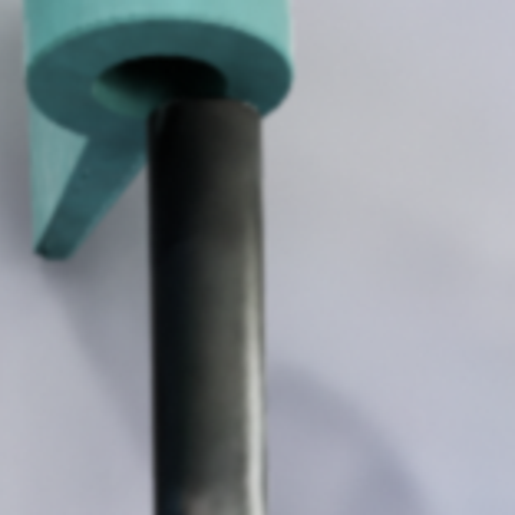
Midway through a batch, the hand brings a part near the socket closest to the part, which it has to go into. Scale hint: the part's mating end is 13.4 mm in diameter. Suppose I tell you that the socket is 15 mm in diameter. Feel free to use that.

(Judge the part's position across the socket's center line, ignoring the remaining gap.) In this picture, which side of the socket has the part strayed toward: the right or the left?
It has strayed toward the right.

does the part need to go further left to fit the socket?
yes

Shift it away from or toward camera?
Toward

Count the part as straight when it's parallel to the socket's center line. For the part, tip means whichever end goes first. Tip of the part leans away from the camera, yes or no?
No
